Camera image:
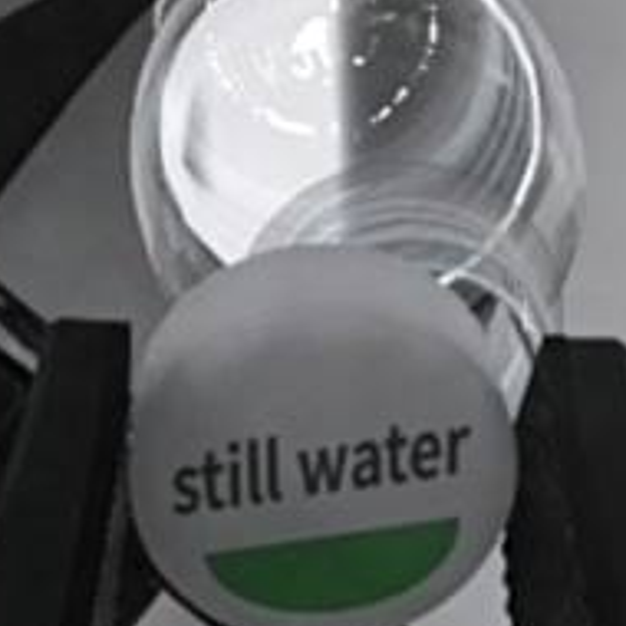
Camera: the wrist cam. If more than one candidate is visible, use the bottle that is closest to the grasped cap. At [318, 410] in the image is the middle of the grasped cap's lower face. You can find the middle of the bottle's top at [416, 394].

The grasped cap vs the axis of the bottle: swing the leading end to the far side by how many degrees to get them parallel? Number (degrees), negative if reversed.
5.9
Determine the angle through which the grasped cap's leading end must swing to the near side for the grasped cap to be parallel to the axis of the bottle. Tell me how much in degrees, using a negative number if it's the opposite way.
-5.9
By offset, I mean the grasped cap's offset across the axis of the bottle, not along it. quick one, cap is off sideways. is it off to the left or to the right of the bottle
to the left
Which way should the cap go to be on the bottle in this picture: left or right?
right
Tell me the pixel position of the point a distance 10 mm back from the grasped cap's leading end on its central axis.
[324, 473]
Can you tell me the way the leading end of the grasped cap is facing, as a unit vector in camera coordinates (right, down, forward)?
[-0.08, -0.32, 0.94]
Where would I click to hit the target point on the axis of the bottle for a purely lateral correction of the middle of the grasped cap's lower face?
[418, 403]
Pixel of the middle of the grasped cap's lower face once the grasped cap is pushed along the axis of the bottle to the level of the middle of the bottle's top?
[317, 400]
